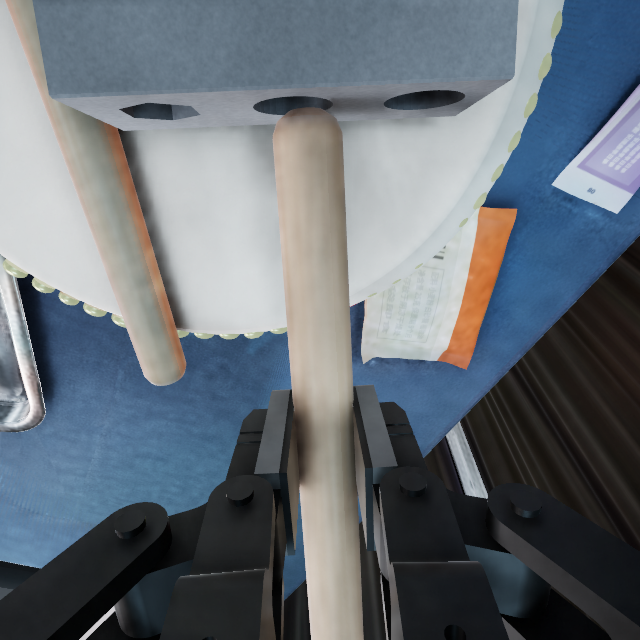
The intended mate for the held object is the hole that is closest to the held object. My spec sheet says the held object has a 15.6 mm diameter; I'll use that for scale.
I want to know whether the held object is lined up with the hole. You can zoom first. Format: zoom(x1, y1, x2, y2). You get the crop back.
zoom(140, 40, 450, 350)
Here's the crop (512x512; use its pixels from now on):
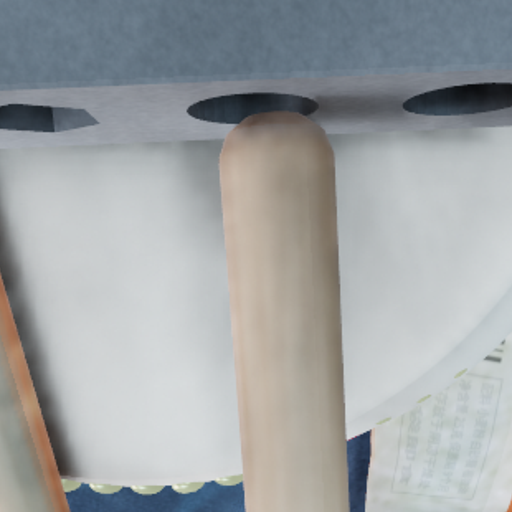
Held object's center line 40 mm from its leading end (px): [291, 412]
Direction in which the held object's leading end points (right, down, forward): [-0.06, -0.97, -0.24]
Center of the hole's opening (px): [253, 109]
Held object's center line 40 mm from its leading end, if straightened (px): [288, 413]
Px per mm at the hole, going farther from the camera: 1.8
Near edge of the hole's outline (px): [251, 93]
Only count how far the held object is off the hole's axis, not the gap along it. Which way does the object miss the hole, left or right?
right
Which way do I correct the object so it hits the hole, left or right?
left
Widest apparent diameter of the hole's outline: 132 px
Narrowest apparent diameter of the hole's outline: 31 px
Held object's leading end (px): [274, 118]
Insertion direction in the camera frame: [-0.05, -0.97, -0.24]
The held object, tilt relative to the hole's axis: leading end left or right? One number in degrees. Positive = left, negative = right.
0.6
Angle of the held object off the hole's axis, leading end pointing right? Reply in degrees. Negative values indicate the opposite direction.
-0.6
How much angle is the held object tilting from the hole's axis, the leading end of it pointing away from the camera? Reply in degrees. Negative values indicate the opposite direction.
-0.1
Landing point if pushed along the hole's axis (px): [273, 108]
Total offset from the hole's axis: 2.8 mm
